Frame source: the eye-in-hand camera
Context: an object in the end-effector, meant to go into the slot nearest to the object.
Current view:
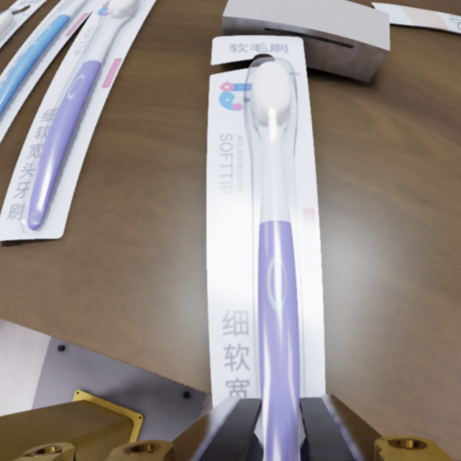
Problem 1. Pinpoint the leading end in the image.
(257, 35)
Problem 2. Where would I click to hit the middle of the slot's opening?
(309, 36)
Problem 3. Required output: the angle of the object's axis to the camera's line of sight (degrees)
40.5 degrees
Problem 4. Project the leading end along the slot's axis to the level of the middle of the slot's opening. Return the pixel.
(258, 31)
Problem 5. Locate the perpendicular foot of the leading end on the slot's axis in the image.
(309, 40)
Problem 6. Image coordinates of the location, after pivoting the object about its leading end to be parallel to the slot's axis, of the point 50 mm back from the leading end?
(240, 103)
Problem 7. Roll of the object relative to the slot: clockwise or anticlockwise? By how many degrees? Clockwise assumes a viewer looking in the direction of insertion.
anticlockwise, 4.5 degrees
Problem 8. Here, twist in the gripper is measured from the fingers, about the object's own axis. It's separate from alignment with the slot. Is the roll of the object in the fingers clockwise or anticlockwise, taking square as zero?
clockwise
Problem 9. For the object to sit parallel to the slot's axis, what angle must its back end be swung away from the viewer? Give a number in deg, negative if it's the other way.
-0.5
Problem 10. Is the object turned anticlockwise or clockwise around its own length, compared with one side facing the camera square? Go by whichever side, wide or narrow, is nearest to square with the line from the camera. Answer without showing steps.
clockwise
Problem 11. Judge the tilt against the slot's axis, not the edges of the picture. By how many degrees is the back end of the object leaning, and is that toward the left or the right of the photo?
9.0°, toward the right.
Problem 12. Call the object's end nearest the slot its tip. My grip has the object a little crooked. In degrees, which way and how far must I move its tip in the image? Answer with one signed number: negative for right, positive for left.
-9.0°
